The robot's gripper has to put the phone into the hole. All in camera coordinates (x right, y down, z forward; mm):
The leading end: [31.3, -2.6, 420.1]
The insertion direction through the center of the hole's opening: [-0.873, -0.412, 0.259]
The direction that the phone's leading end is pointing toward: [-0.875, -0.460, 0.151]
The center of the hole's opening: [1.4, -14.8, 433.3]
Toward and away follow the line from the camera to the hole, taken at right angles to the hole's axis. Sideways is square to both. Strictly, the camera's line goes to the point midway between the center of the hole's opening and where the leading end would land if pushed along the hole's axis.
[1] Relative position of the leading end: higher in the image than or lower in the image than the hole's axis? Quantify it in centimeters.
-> higher, 0.2 cm
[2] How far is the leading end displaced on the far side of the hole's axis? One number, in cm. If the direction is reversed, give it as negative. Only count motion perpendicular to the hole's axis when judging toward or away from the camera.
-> -0.4
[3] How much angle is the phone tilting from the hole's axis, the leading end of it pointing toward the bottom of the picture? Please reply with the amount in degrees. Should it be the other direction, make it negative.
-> -3
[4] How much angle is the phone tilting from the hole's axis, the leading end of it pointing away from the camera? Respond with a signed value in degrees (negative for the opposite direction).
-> -6
